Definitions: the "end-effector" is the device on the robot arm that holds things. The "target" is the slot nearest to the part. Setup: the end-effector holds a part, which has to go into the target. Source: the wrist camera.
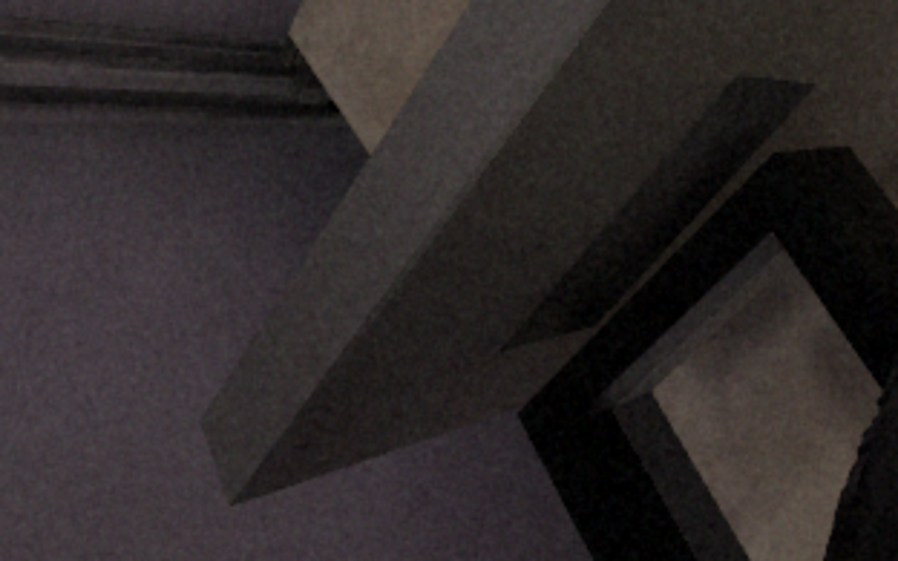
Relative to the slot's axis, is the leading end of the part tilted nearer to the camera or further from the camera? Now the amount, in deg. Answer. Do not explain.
Nearer, 3°

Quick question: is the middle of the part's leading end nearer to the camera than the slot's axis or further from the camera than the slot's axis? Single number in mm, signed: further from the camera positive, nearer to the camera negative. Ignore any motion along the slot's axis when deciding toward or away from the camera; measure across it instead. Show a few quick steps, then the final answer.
Leading end at [676, 282], slot at [653, 221]
Gap along the axis ≈ 12.3 mm
Pushed straight in, it lands at [639, 223]
Its miss has a component of 5.9 px nearer to the camera
Scale that way ≈ 2.22 px/mm
Offset = 5.9 / 2.22 = 2.7 mm
=> -2.7

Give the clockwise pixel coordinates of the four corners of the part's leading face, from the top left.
[774, 148], [849, 143], [607, 376], [514, 413]

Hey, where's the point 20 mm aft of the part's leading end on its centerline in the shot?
[742, 387]

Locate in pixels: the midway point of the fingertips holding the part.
[801, 443]
